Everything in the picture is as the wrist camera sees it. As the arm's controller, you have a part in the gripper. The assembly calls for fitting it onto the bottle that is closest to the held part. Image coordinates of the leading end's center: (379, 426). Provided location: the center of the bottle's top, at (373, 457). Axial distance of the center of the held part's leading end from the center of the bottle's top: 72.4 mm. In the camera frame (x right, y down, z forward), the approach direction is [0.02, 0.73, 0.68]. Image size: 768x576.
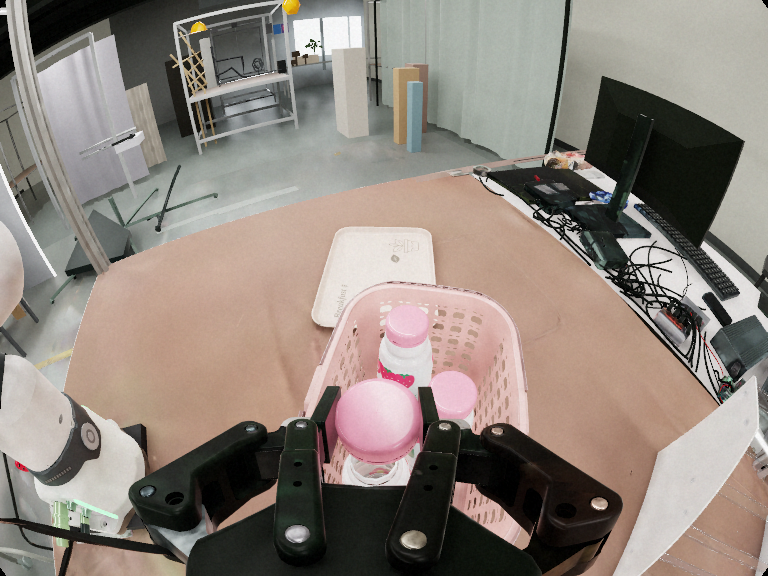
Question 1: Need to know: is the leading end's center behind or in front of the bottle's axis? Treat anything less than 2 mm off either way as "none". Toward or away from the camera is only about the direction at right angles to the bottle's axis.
In front
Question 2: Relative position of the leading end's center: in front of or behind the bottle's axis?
In front
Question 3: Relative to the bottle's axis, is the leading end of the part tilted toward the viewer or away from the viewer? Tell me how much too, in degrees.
Toward, 1 degree
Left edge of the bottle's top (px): (348, 459)
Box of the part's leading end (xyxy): [338, 392, 419, 464]
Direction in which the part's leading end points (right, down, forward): [0.04, 0.74, 0.68]
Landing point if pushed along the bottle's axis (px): (382, 465)
